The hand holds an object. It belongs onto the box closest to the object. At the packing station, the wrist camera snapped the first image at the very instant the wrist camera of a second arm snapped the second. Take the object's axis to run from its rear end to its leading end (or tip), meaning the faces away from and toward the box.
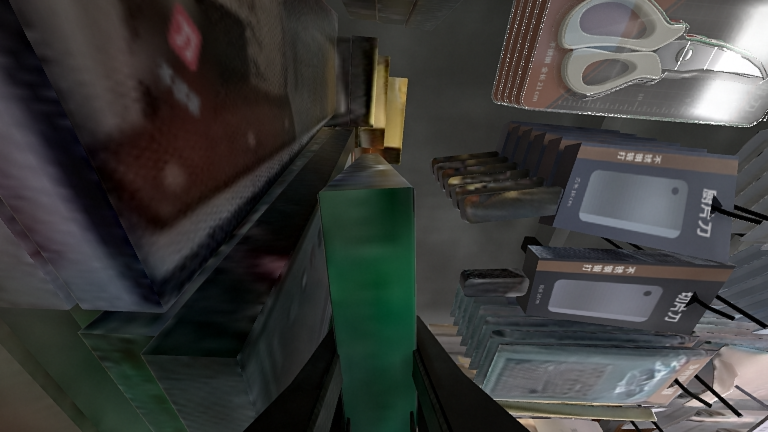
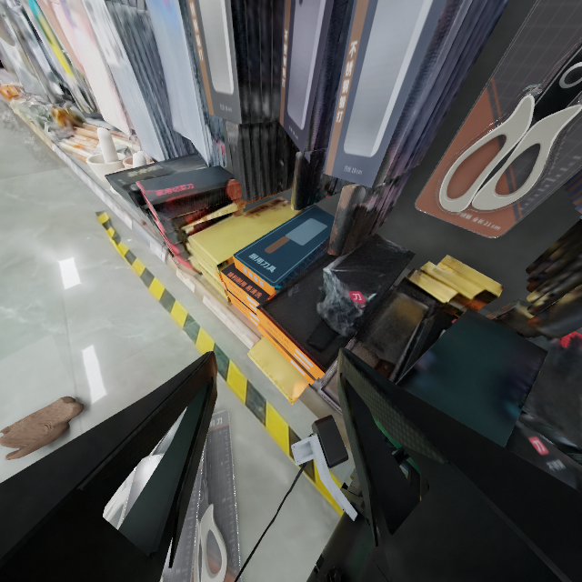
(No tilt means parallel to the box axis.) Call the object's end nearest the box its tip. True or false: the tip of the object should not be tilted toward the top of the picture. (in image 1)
False
